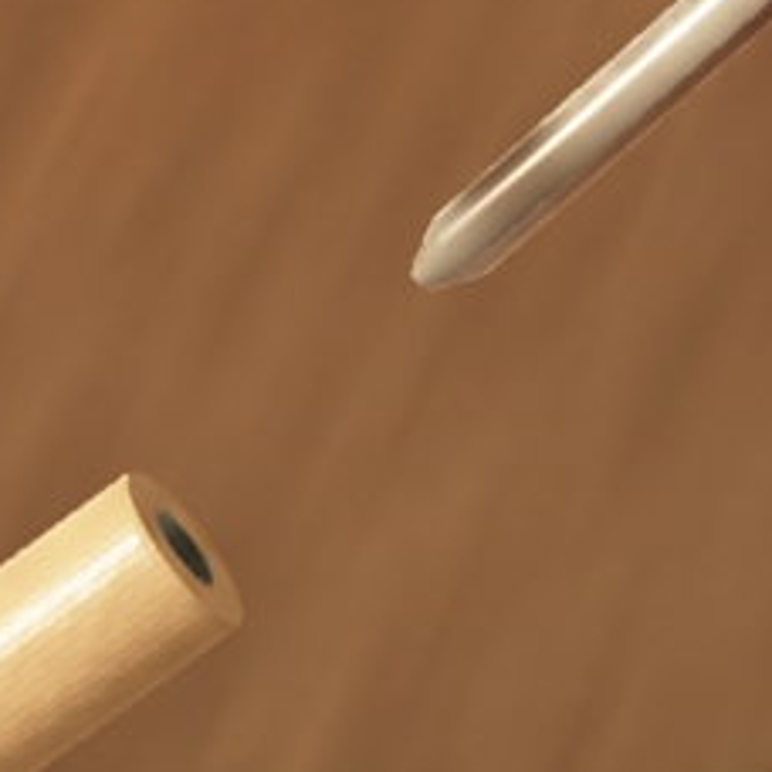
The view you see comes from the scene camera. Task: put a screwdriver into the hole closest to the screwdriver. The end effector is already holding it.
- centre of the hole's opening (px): (185, 548)
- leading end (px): (418, 281)
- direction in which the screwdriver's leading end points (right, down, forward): [-0.72, 0.62, 0.33]
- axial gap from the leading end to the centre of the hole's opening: 23.9 mm
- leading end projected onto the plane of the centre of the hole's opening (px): (131, 491)
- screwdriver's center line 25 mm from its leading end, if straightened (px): (726, 55)
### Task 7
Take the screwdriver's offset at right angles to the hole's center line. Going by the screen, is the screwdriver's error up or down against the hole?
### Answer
The error is up on the screen.
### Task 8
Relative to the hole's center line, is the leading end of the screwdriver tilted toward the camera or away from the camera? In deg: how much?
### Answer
away, 2°
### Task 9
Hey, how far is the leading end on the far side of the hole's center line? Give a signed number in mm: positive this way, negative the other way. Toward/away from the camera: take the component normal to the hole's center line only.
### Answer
-2.5
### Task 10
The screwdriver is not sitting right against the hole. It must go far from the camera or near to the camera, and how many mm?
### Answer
Far from the camera, by 2.5 mm.
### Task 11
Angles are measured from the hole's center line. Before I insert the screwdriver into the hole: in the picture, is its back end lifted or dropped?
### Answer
Lifted
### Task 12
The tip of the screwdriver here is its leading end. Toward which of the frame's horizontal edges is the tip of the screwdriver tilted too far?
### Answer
Toward the bottom edge
